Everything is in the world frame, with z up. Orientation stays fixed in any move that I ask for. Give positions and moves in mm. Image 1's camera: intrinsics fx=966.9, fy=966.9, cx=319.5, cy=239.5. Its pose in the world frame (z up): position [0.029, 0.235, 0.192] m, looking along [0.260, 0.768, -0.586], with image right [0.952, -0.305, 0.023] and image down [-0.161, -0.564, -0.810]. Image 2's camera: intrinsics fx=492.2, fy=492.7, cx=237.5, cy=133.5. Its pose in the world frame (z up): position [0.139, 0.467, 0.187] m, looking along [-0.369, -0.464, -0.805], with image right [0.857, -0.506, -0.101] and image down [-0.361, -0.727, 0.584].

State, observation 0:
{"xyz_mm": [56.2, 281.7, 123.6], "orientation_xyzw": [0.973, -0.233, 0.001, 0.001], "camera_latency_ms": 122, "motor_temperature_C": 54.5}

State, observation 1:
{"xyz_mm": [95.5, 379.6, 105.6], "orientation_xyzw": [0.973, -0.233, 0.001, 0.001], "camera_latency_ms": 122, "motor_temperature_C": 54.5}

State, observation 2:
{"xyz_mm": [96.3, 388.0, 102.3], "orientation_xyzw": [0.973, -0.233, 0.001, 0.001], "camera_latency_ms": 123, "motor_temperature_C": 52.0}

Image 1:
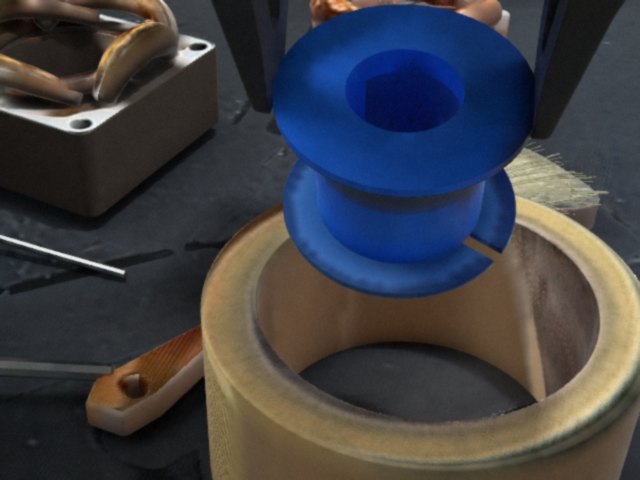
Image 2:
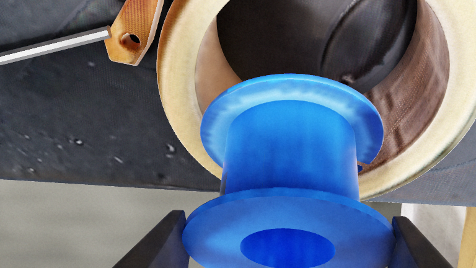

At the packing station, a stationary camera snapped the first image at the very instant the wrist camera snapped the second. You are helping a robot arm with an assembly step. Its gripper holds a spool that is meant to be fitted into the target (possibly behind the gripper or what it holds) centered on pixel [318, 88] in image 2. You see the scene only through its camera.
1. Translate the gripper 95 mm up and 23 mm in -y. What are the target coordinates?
[96.3, 365.0, 197.3]
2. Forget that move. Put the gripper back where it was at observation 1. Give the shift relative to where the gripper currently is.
[-0.8, -8.4, 3.3]
